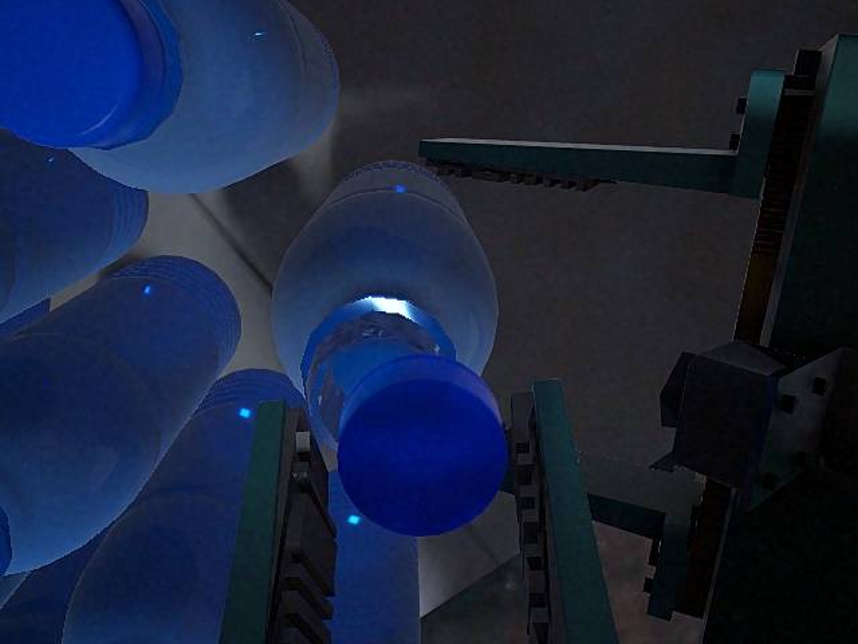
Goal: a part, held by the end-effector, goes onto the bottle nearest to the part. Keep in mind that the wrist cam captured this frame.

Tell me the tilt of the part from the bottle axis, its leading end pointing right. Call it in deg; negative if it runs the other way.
-1
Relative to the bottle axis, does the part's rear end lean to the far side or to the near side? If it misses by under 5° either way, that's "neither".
neither
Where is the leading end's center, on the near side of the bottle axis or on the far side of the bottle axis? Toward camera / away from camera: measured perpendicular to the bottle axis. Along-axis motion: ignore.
far side
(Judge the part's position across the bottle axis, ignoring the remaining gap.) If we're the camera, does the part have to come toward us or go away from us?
toward us
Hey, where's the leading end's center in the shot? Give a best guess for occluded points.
[420, 429]
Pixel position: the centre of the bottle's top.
[377, 402]
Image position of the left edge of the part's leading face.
[338, 428]
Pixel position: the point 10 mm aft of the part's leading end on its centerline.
[422, 454]
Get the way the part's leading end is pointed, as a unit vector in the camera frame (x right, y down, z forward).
[-0.04, -0.28, 0.96]
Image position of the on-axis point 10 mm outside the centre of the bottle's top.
[375, 425]
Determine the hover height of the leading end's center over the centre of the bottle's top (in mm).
1 mm
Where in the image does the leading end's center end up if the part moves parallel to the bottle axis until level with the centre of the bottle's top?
[420, 427]
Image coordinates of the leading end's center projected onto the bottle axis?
[377, 404]
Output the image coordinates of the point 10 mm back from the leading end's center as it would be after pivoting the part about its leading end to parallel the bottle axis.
[421, 454]
